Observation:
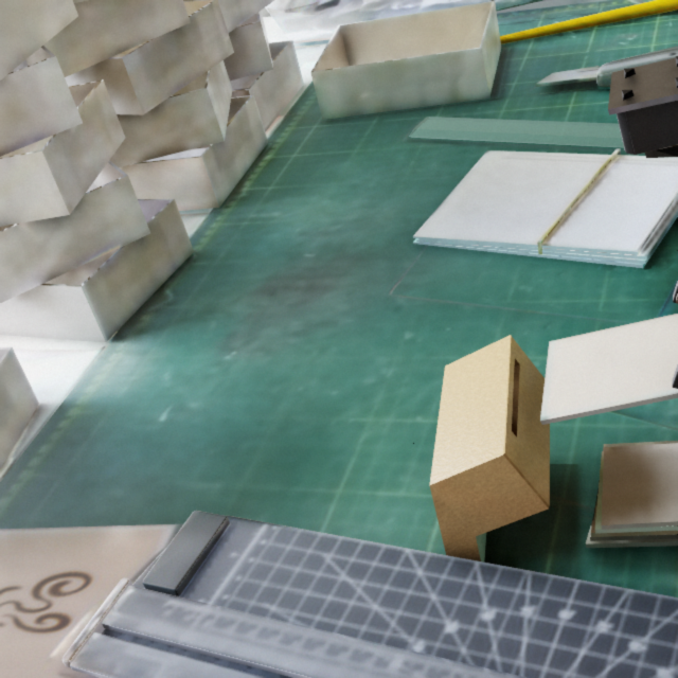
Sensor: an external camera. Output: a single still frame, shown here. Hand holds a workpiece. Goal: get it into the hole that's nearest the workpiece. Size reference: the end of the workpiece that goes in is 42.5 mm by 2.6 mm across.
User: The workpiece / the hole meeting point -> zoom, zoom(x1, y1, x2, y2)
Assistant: zoom(418, 260, 678, 520)
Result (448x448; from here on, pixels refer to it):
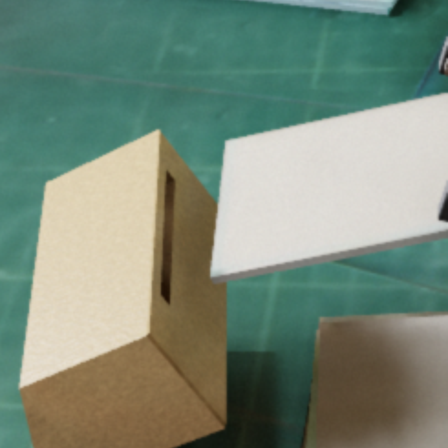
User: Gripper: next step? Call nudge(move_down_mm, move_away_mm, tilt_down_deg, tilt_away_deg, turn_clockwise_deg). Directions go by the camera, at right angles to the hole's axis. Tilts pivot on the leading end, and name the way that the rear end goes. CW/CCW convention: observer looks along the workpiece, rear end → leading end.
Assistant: nudge(0.4, -5.2, -12, -2, 5)
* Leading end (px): [217, 210]
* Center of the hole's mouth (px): [167, 234]
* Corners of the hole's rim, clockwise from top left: [166, 168], [175, 180], [169, 305], [160, 293]
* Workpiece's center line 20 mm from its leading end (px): [303, 192]
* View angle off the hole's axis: 69 deg
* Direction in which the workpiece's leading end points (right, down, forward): [-0.86, 0.22, 0.46]
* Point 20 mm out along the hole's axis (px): [245, 200]
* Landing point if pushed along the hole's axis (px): [174, 229]
